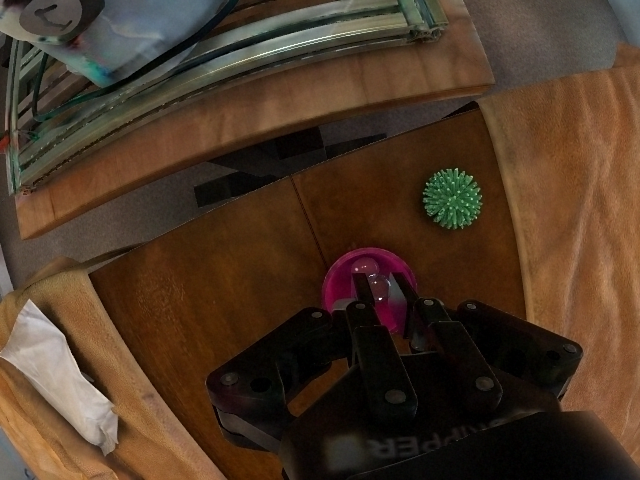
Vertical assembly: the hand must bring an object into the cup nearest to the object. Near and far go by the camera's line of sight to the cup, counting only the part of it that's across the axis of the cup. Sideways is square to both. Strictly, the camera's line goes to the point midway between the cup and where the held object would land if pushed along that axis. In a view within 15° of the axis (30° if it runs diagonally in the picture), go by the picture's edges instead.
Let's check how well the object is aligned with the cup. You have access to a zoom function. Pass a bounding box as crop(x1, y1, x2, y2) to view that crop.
crop(250, 190, 470, 410)
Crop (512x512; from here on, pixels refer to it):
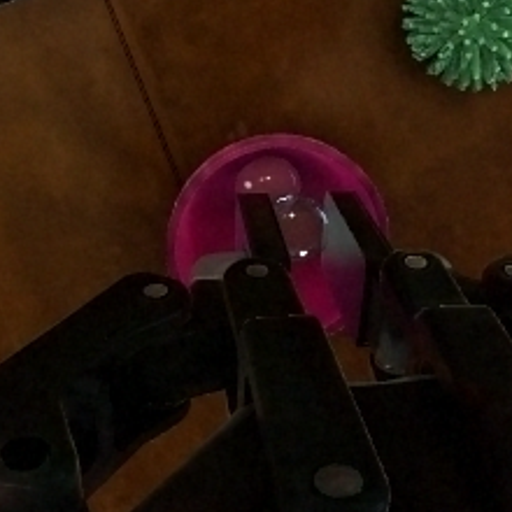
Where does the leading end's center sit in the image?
(292,223)
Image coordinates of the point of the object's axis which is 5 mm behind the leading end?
(296,233)
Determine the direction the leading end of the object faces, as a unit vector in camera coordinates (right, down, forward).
[-0.01, -0.34, 0.94]
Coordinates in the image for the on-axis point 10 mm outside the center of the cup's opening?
(284,263)
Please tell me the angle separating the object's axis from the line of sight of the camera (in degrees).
31°
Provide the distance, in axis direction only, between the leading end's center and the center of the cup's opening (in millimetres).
8 mm
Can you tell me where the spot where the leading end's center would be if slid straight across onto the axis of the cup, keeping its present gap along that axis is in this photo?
(283,259)
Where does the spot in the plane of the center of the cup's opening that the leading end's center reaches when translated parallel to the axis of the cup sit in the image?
(288,214)
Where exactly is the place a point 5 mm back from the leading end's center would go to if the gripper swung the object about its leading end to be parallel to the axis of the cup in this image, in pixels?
(295,229)
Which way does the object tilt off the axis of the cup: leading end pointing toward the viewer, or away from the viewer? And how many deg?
Toward, 12°
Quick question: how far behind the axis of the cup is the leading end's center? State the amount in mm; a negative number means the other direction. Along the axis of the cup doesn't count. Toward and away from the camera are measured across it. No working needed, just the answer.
-8
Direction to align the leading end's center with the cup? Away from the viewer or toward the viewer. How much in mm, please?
Away, 8 mm
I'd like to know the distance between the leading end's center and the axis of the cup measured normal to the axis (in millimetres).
10 mm
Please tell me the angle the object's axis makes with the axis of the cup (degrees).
12°
